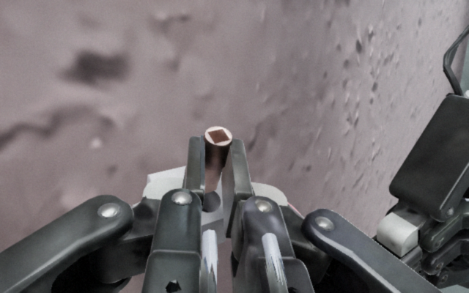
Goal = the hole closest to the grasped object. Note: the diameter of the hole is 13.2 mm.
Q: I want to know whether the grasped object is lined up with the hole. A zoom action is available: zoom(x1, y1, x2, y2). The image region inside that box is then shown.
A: zoom(160, 110, 290, 240)
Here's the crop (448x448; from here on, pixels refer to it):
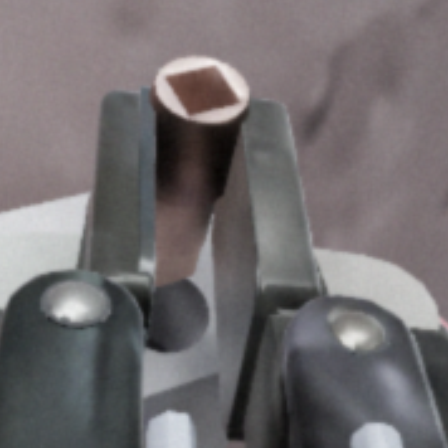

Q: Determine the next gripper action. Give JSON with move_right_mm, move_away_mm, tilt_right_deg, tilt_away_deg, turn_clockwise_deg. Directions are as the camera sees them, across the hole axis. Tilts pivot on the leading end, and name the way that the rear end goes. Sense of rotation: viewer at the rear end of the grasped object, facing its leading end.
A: {"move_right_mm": 2.2, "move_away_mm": -2.2, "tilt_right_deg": 6, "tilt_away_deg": -3, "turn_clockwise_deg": 0}

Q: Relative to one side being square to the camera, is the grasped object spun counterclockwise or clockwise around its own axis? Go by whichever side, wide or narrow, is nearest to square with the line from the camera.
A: counterclockwise
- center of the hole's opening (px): [164, 310]
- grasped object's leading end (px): [165, 265]
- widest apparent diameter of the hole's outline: 93 px
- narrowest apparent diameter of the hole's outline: 80 px
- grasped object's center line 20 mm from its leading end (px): [185, 169]
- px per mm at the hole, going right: 7.0
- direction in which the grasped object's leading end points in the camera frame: [-0.19, 0.70, 0.69]
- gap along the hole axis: 0.72 cm
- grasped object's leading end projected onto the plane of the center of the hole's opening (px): [155, 292]
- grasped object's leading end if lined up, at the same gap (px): [175, 284]
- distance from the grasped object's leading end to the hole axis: 0.32 cm
